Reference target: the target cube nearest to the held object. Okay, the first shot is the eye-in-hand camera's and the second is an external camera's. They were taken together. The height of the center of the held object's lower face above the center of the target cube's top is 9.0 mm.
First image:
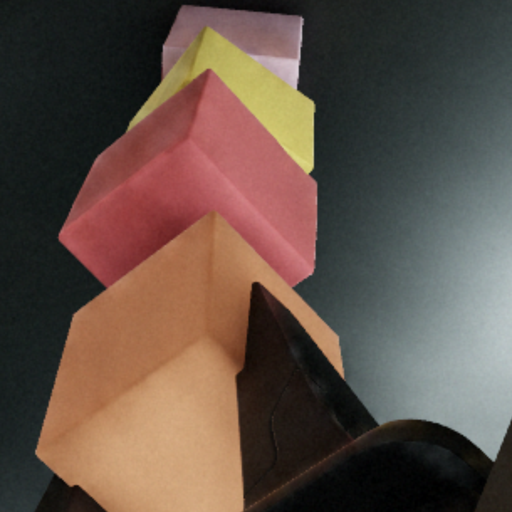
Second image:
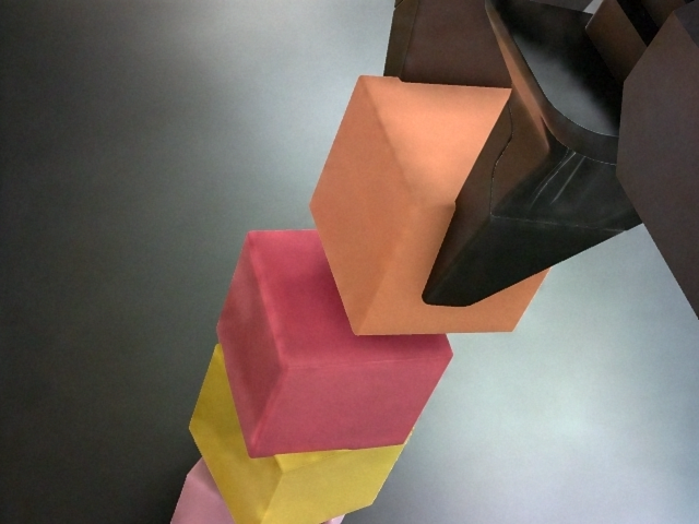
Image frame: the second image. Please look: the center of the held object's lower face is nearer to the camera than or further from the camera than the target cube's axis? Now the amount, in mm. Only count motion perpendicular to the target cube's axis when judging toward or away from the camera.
further, 4.2 mm
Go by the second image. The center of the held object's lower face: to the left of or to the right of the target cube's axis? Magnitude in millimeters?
right, 8.9 mm
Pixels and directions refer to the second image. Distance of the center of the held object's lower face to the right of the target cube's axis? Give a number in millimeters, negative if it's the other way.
8.9
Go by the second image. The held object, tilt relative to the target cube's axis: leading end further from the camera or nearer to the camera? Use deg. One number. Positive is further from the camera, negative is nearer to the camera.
-4
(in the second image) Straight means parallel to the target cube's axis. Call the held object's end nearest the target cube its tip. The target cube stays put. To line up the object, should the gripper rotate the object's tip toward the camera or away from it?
Rotate the tip 4° away from the camera.
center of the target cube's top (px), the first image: (183, 256)
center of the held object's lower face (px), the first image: (205, 324)
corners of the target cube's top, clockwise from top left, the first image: (53, 238), (186, 135), (317, 274), (180, 366)
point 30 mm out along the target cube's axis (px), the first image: (157, 359)
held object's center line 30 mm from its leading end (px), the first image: (197, 445)
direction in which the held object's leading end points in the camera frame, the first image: [0.06, -0.32, 0.95]
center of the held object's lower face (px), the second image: (408, 268)
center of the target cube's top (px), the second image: (349, 291)
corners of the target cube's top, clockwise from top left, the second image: (245, 228), (406, 224), (457, 356), (284, 368)
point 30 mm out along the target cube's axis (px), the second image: (392, 193)
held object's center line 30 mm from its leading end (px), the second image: (461, 159)
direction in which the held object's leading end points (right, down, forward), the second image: [-0.30, 0.68, 0.67]
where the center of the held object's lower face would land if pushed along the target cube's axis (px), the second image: (395, 295)
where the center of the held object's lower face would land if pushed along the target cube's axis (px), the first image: (210, 295)
